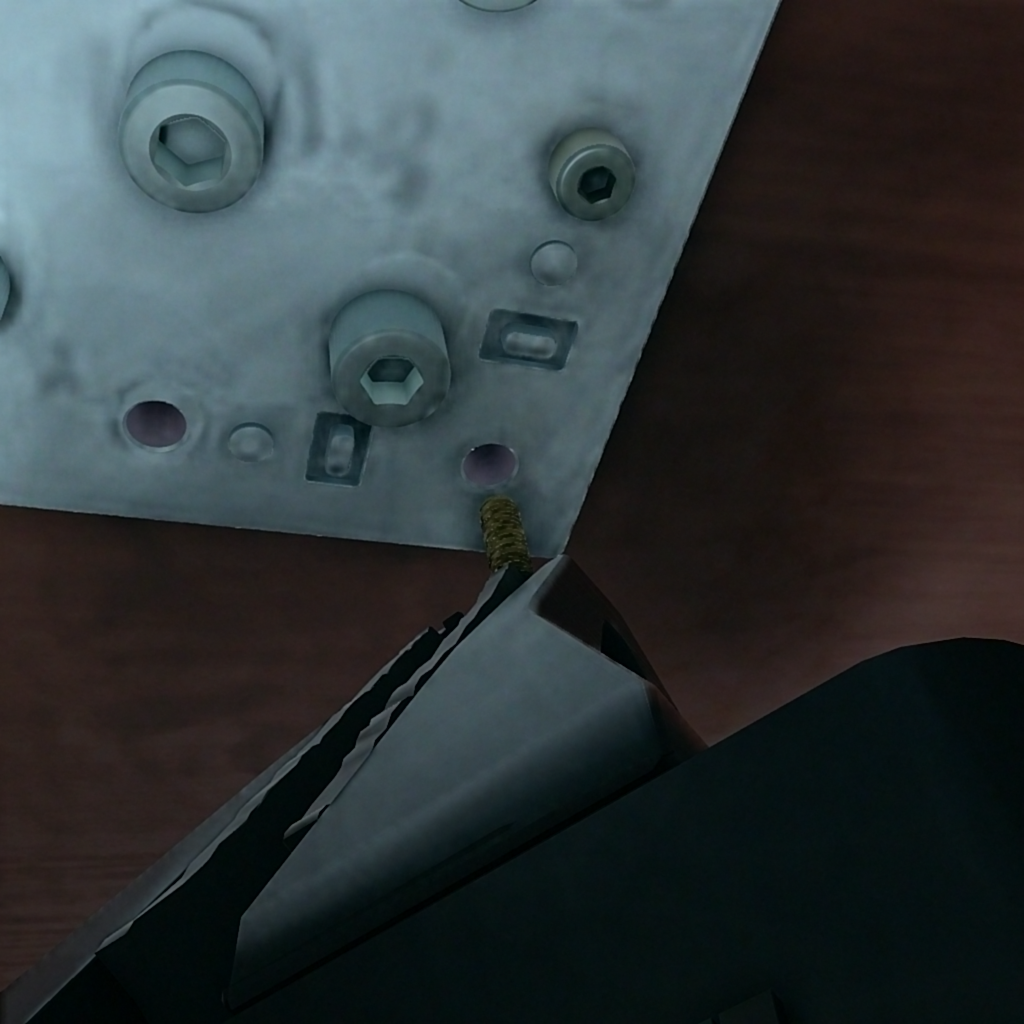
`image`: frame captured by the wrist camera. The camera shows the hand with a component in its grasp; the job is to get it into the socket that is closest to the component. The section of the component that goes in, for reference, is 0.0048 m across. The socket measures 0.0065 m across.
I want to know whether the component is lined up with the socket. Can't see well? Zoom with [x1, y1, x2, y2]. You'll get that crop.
[410, 420, 590, 600]
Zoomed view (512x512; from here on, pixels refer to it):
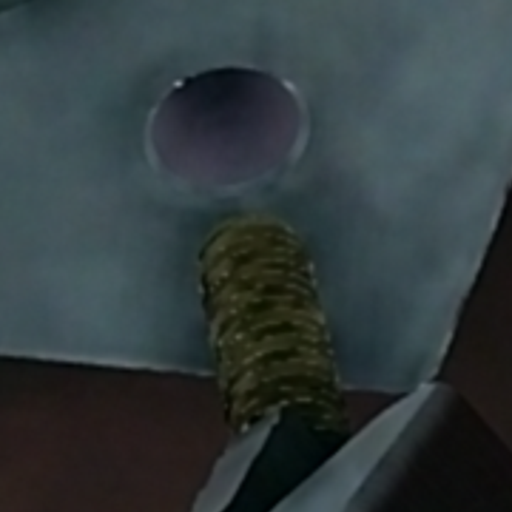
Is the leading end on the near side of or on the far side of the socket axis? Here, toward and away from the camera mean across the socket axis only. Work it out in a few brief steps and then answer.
Leading end at (250,244), socket at (227,132)
Gap along the axis ≈ 3.0 mm
Pushed straight in, it lands at (240,201)
Its miss has a component of 70.2 px to the far side
Scale that way ≈ 17.7 px/mm
Offset = 70.2 / 17.7 = 4.0 mm
So: far side
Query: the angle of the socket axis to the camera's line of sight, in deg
39°
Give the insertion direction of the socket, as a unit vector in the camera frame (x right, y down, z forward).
[-0.16, -0.65, 0.75]
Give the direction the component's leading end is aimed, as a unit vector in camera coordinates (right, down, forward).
[-0.15, -0.63, 0.76]
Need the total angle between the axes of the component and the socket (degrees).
1°
